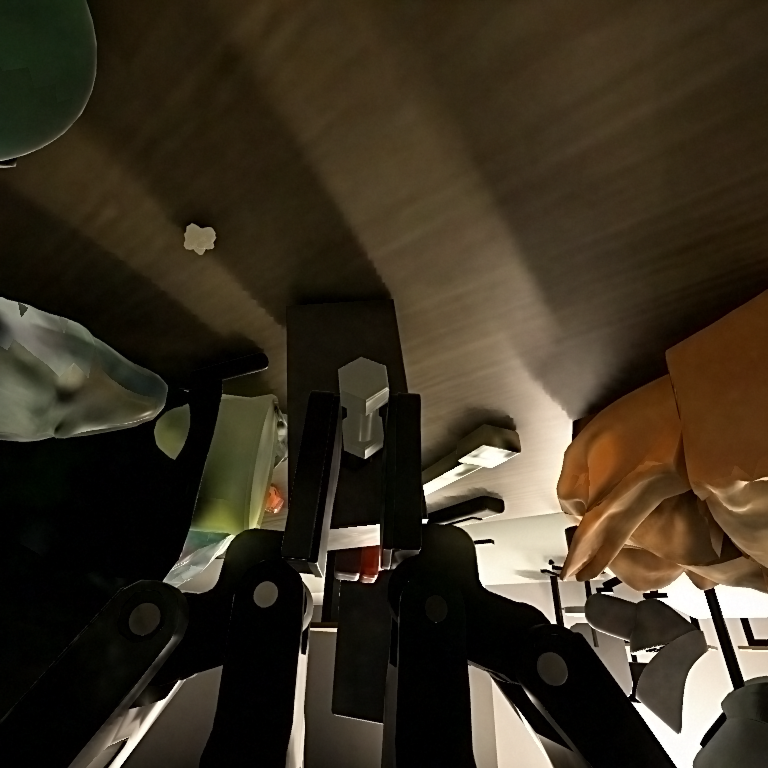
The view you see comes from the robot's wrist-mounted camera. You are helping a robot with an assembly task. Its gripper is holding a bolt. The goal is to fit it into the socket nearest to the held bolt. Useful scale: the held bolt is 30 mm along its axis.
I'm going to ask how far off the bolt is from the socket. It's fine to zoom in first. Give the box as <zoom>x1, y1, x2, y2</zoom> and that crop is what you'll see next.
<zoom>260, 300, 470, 510</zoom>
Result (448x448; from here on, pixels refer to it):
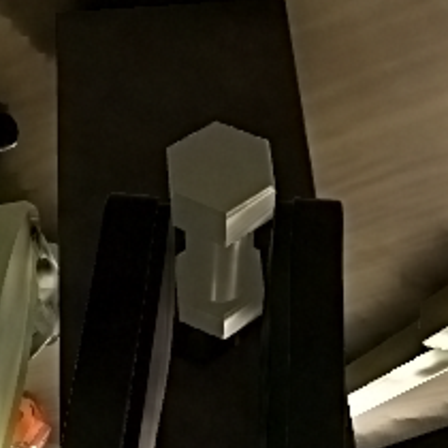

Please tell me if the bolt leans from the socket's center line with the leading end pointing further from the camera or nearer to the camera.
Nearer

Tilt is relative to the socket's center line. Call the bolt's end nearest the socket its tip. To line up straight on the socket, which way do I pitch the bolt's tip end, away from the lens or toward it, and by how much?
Away from the lens, 2°
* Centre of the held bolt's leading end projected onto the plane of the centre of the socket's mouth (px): [219, 346]
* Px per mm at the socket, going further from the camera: 6.7
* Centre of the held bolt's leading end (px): [219, 297]

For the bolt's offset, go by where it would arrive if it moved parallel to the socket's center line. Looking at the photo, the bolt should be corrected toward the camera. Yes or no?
No

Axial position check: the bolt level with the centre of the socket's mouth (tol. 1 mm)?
No
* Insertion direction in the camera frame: [-0.04, 0.50, 0.87]
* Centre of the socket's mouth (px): [198, 324]
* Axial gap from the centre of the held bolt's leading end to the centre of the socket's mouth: 0.018 m
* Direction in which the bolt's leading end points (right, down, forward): [-0.04, 0.54, 0.84]
